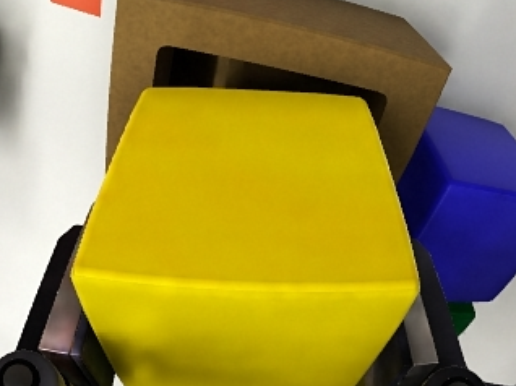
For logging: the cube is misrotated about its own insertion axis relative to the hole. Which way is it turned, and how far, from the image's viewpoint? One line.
counterclockwise 10 degrees
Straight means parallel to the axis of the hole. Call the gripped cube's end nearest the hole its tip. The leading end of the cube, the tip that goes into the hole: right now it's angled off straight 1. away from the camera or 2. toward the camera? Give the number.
2
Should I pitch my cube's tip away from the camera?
Yes.
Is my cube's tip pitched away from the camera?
No.
